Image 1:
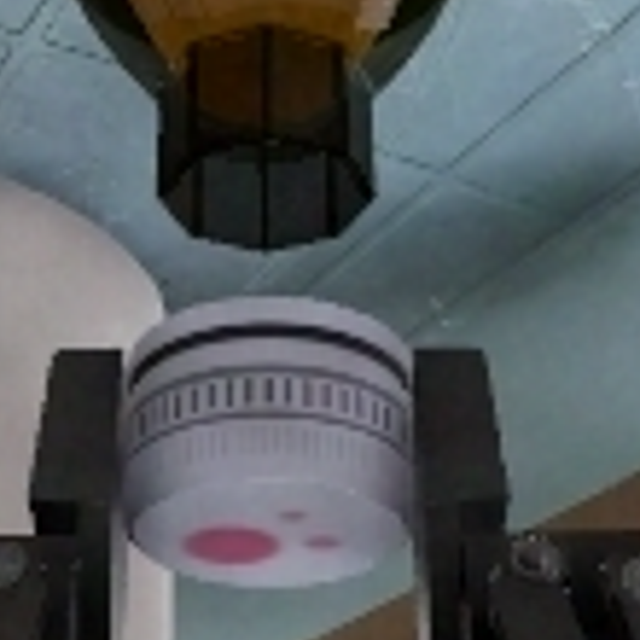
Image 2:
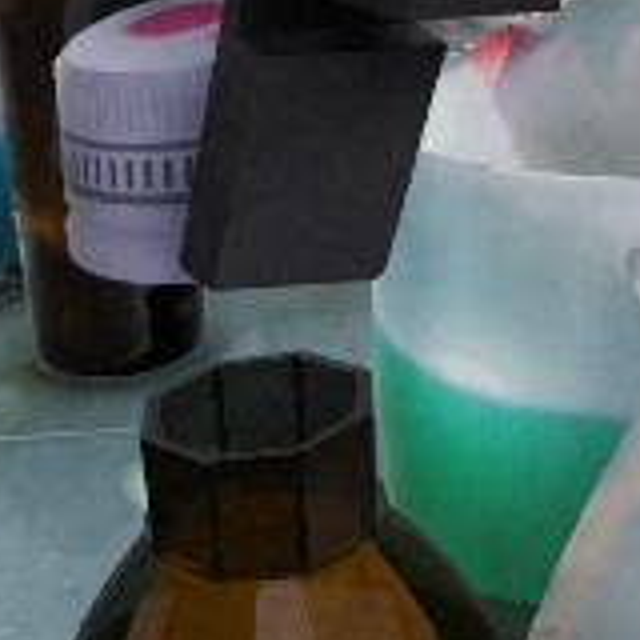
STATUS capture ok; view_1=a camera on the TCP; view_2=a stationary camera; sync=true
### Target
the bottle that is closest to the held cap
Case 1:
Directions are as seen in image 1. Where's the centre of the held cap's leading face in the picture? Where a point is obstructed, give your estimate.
(269,371)
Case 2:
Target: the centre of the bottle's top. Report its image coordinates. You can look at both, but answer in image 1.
(265,195)
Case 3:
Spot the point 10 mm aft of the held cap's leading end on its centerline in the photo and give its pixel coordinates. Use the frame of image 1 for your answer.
(269,459)
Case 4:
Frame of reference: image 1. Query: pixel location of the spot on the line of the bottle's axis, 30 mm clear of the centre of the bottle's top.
(268,450)
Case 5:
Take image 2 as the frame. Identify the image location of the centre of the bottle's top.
(255,403)
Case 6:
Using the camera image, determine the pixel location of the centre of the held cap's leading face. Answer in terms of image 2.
(225,220)
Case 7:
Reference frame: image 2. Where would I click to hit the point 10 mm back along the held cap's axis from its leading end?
(221,115)
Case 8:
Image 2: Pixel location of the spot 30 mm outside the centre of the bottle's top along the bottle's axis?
(234,115)
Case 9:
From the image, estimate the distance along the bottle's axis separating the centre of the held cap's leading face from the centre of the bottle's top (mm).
20
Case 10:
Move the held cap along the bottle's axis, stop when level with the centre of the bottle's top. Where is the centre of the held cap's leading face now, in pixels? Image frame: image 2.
(240,409)
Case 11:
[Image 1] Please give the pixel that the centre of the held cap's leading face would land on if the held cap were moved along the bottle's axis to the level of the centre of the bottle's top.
(267,203)
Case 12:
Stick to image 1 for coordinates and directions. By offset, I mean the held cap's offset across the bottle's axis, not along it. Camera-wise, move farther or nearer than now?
Nearer
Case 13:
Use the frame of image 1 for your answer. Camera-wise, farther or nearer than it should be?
Farther
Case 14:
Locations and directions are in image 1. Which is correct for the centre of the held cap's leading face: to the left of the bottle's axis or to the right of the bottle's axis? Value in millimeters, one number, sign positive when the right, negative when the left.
0
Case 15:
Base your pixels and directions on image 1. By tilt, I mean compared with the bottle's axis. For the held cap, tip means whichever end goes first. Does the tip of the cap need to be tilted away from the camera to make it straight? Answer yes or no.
no
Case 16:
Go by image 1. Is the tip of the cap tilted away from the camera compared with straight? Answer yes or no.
yes
